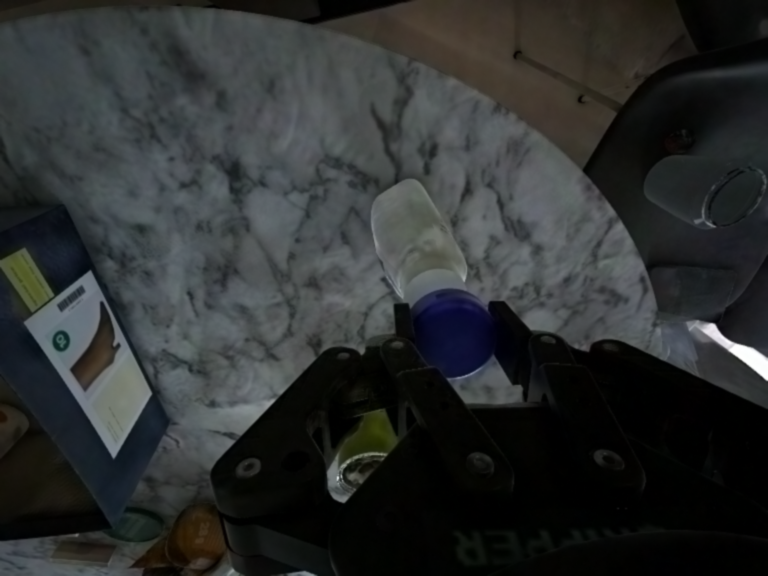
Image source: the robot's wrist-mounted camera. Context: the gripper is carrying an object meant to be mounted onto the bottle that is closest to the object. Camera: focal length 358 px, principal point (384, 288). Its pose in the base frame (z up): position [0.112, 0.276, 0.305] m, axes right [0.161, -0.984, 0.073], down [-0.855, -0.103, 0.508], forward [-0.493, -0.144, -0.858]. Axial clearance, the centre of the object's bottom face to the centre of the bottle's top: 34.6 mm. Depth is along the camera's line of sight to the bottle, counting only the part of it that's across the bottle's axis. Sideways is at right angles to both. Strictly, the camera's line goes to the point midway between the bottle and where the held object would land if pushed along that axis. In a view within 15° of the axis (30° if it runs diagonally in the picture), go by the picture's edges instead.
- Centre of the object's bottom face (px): (446, 325)
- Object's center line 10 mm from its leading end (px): (450, 336)
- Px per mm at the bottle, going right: 1.8
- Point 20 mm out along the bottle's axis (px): (442, 317)
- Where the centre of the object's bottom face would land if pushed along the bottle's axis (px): (432, 288)

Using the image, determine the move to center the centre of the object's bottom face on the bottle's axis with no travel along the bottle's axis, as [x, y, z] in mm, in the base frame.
[-4.9, -2.6, 0.0]

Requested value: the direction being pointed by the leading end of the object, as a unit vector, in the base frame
[-0.15, -0.09, -0.99]

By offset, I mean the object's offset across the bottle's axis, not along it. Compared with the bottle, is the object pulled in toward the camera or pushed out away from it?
Pulled in

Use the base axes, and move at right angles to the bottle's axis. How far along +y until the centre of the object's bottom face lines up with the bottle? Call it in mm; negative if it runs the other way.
-3

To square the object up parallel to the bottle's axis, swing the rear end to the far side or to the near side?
Far side
